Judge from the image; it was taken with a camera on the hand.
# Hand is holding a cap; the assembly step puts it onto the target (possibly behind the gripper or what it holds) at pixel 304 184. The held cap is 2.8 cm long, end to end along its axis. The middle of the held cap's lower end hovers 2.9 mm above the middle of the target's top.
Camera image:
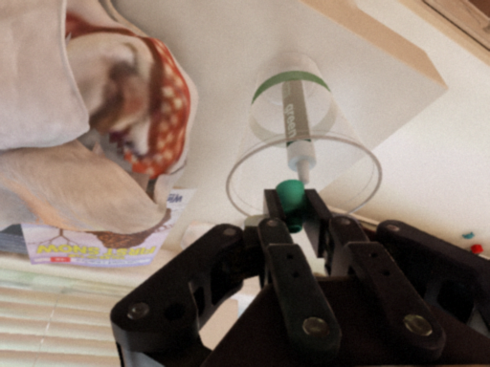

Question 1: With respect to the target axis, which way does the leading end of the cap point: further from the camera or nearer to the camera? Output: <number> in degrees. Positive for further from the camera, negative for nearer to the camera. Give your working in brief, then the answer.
If it were straight, the cap would be seen about 55° from end-on
It's seen about 55° from end-on
Its tail end leans 55 - 55 = 0°
Answer: 0
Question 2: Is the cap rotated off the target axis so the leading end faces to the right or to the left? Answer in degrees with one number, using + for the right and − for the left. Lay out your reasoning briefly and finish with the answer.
Leading end at (289, 187)
20 mm back along its center line: (291, 217)
If it were straight, that would be at (292, 217)
The difference has a component of 0.1 px to the left
At about 1.85 px/mm, that's 0.1 / 1.85 = 0.1 mm
Its tail end leans asin(0.1 / 20) = 0° that way
Answer: 0
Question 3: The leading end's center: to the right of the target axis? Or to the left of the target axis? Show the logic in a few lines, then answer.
Leading end at (289, 187), target at (304, 184)
Gap along the axis ≈ 2.9 mm
Pushed straight on, it lands at (288, 183)
Its miss has a component of 15.8 px to the left
Scale that way ≈ 1.71 px/mm
Offset = 15.8 / 1.71 = 9.2 mm
Answer: Left
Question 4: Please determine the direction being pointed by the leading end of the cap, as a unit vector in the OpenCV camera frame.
[0.01, -0.81, 0.59]
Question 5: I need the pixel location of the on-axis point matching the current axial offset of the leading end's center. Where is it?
(305, 188)
